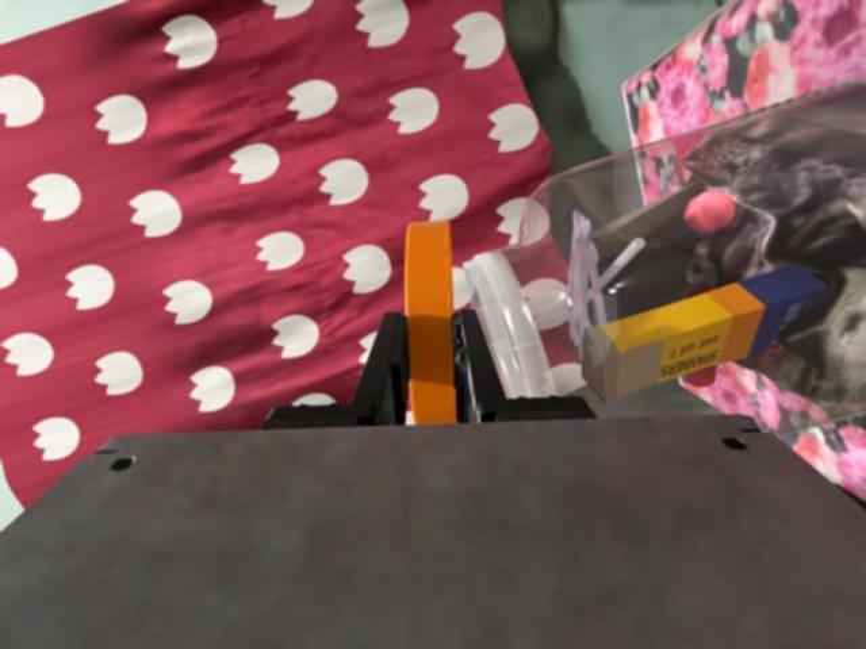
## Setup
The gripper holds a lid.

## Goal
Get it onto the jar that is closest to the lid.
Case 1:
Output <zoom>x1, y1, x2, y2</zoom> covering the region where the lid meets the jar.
<zoom>310, 40, 820, 550</zoom>
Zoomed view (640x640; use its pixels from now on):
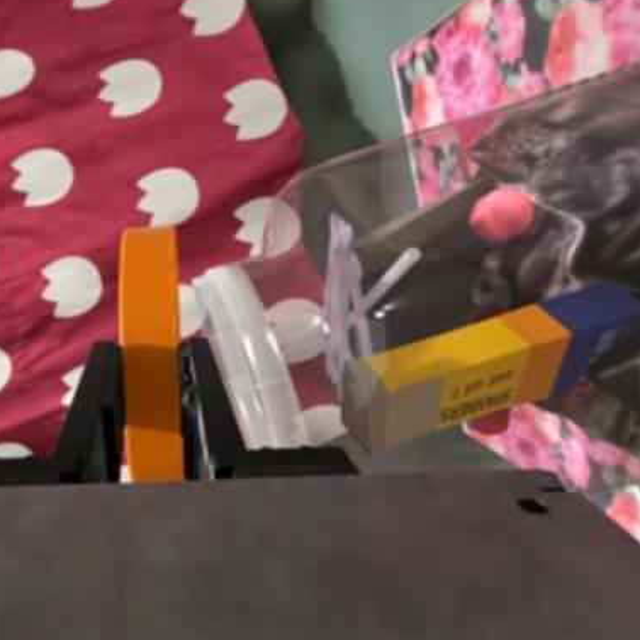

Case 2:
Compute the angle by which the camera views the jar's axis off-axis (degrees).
86

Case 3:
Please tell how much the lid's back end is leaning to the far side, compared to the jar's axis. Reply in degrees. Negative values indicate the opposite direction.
-1

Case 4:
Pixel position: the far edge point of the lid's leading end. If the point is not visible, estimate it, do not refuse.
(176, 361)

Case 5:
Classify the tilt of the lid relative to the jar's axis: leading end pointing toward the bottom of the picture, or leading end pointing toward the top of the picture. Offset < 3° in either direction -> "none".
Down

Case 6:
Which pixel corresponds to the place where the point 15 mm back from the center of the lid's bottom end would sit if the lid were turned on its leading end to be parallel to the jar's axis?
(146, 367)

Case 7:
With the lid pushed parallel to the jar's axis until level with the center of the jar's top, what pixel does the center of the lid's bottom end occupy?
(215, 345)

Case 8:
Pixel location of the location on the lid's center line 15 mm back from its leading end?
(144, 357)

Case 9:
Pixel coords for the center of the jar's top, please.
(226, 388)

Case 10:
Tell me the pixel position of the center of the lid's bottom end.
(178, 356)

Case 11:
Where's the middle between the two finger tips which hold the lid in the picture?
(152, 379)

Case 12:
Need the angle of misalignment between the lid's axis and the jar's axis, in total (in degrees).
16
